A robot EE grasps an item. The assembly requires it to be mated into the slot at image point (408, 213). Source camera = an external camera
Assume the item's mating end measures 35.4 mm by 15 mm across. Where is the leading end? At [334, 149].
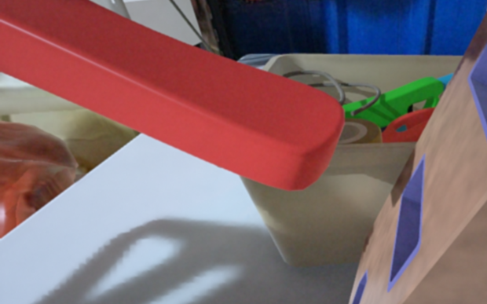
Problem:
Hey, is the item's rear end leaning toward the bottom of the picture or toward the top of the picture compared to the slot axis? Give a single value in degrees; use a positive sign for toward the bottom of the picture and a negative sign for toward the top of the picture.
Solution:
-1
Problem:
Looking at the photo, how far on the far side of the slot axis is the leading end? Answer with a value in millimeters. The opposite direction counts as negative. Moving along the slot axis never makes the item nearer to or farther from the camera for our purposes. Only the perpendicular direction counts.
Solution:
12.3
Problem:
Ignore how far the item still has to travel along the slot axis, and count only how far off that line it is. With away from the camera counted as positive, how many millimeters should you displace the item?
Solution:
-12.3 mm
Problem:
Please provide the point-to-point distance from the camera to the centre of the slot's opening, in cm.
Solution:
8.1 cm
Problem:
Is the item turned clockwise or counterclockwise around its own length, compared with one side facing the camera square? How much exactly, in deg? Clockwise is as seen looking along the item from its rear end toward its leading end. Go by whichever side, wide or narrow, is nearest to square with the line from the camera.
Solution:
Clockwise, 35°
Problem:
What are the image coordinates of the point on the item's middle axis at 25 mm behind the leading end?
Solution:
[250, 112]
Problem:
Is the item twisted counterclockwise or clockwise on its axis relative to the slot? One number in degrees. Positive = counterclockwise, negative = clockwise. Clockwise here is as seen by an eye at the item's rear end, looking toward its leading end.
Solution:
-3
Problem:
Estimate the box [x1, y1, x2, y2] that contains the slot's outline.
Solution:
[389, 157, 423, 284]
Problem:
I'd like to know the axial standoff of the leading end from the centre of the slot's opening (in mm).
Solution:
25.8 mm
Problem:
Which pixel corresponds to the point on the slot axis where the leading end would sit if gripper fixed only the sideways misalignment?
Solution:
[318, 177]
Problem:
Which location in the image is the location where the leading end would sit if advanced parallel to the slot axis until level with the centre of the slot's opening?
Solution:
[411, 182]
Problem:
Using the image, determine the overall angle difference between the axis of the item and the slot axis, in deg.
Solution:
2°
